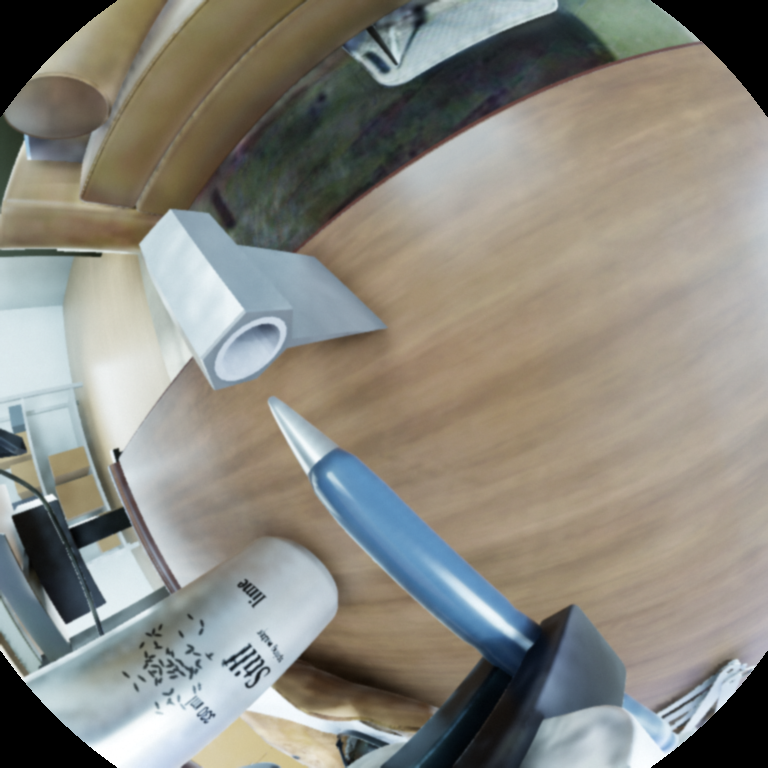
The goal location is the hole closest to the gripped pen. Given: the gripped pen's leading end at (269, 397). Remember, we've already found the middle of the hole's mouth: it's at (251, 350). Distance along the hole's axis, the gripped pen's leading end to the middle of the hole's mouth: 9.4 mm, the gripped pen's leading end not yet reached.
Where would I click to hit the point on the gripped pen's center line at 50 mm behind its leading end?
(475, 611)
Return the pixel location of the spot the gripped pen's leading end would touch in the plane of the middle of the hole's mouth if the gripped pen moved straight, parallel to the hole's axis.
(242, 360)
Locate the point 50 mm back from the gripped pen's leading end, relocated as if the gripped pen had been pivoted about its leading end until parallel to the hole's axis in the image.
(465, 609)
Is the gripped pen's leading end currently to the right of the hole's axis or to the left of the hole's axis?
Left
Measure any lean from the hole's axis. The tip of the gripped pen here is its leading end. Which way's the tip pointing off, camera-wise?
Away from the camera.
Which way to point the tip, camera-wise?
Toward the camera.
